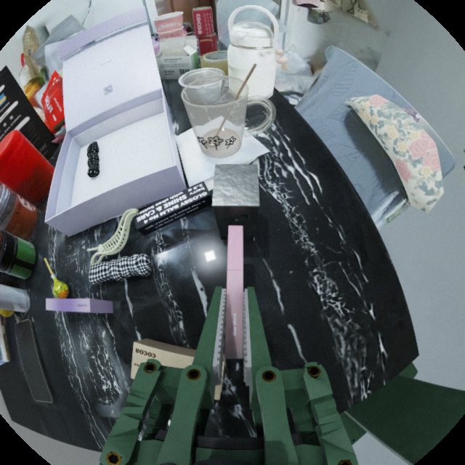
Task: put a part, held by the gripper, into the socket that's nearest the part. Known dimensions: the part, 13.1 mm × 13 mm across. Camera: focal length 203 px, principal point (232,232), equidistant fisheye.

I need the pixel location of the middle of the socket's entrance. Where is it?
(241,218)
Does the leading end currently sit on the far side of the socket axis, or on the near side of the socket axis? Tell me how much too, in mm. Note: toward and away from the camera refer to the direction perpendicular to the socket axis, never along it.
Hard to tell from this view: probably between 6.0 mm to the near side and 4.0 mm to the far side. A closer look or another angle would help.
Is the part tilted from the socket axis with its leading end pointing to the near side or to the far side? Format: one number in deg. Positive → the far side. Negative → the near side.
10
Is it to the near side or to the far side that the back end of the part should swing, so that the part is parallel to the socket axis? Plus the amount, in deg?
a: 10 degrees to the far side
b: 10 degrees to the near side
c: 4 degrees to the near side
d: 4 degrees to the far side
a
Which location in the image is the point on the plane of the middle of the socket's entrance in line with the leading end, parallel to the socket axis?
(235,216)
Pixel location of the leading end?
(235,229)
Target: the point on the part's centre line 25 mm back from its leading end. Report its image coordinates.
(235,253)
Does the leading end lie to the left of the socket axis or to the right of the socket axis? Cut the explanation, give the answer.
left
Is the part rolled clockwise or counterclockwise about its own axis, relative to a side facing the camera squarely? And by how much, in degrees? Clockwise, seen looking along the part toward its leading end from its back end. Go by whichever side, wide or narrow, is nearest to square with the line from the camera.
Hard to tell from this view: probably between 23 degrees clockwise and 10 degrees counterclockwise. I'd look again from closer, or from another side.
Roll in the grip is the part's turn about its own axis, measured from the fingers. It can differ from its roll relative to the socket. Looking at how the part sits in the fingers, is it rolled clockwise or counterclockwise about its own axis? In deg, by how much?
Unclear from this view: probably between 11 degrees clockwise and 22 degrees counterclockwise. A closer look or another angle would help.
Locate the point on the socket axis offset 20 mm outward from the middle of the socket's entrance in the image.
(241,237)
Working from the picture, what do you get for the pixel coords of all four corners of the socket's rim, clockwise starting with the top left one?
(233,214), (249,214), (248,221), (233,221)
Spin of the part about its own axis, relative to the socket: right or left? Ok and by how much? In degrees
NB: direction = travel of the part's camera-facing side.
Can't tell exactly from this view: probably between 15 degrees left and 18 degrees right. A closer look or another angle would help.
